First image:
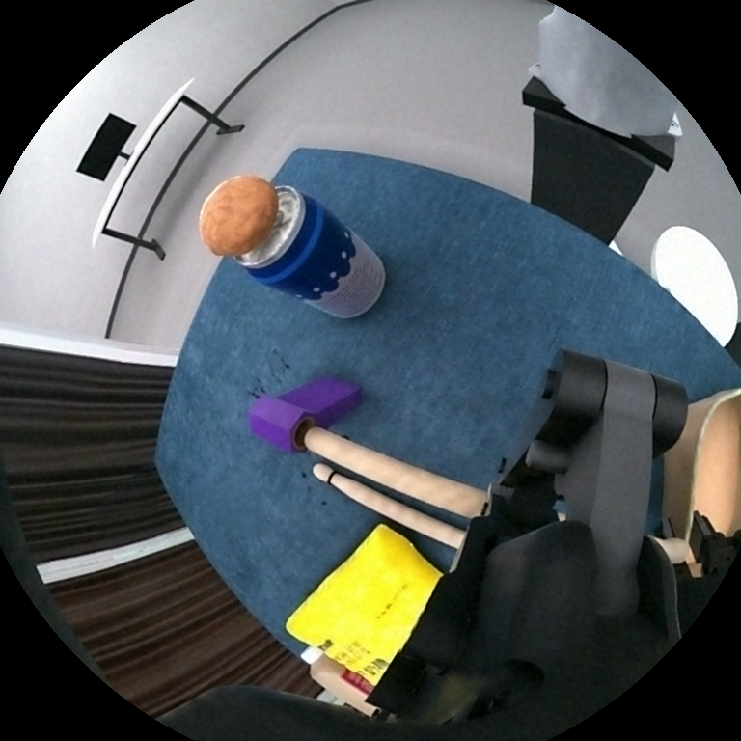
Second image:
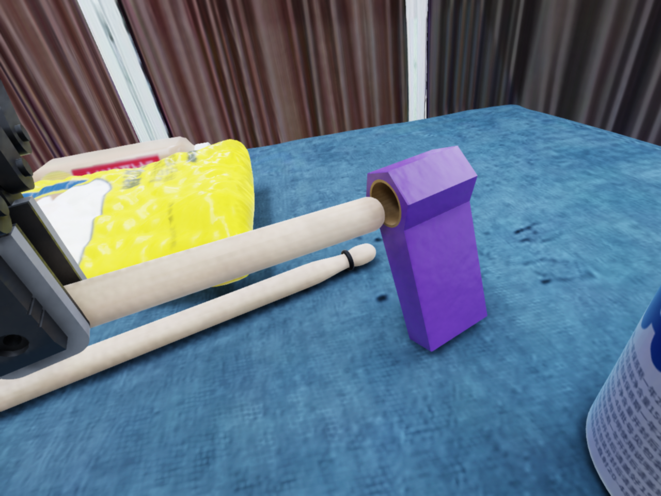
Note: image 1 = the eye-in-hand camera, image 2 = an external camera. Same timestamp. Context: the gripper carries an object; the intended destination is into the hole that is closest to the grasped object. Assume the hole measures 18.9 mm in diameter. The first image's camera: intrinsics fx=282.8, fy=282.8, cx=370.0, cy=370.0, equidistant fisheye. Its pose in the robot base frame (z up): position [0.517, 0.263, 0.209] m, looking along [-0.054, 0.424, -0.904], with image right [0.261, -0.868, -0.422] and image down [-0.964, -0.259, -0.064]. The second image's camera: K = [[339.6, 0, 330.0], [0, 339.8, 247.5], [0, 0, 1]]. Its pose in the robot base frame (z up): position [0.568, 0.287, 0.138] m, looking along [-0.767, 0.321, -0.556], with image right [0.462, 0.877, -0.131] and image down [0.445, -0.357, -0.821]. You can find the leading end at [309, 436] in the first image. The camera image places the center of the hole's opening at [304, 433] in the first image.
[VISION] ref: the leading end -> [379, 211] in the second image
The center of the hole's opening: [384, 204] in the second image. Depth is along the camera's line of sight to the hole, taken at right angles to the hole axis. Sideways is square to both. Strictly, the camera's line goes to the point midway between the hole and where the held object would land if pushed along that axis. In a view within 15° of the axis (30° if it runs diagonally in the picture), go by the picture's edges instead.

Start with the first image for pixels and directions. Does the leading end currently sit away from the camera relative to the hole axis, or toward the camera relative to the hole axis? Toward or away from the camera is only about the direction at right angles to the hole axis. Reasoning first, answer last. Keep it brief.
The first image: leading end at [309, 436], hole at [304, 433]
The second image: leading end at [379, 211], hole at [384, 204]
Let g be the gap along the axis, d the offset away from the first image's camera, and s the offset downward in the first image
s ≈ 0.6 mm
In the first image it looks 3.7 mm out along the axis: 0.83 g + 0.56 d = 3.7
In the second image it looks 2.0 mm across the axis (down is positive): 0.59 d - 0.81 s = 2.0
Solving: g = 1.6 mm, d = 4.2 mm
Answer: away
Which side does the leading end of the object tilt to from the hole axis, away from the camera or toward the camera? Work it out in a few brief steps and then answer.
If it were straight, the object would be seen about 57° from end-on
It's seen about 52° from end-on
Its rear end leans 57 - 52 = 5° toward the camera, so its leading end points away from the camera
Answer: away
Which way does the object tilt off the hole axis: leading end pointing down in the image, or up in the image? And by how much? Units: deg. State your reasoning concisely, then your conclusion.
Leading end at [309, 436]
50 mm back along its center line: [376, 467]
If it were straight, that would be at [380, 464]
The difference has a component of 3.2 px down in the image
At about 1.8 px/mm, that's 3.2 / 1.8 = 1.8 mm
Its rear end leans asin(1.8 / 50) = 2° that way, so its leading end points up in the image
Answer: up, 2°
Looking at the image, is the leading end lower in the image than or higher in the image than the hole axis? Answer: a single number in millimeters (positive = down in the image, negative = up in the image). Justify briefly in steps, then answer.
Leading end at [309, 436], hole at [304, 433]
Gap along the axis ≈ 1.7 mm
Pushed straight in, it lands at [307, 435]
Its miss has a component of 0.9 px down in the image
Scale that way ≈ 1.57 px/mm
Offset = 0.9 / 1.57 = 0.6 mm
Answer: 0.6
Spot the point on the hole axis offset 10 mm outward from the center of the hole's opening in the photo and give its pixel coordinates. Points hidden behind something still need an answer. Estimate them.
[317, 438]
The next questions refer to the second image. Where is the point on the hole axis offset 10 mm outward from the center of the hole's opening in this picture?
[365, 212]
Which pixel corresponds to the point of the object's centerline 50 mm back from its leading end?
[270, 245]
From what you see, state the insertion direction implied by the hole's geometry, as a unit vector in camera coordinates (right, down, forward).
[0.86, -0.38, 0.35]
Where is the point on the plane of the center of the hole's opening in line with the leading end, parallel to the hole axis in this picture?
[382, 209]
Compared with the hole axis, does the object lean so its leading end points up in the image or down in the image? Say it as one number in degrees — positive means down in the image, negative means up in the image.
5
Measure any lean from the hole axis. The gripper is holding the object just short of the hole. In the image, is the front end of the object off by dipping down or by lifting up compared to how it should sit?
down
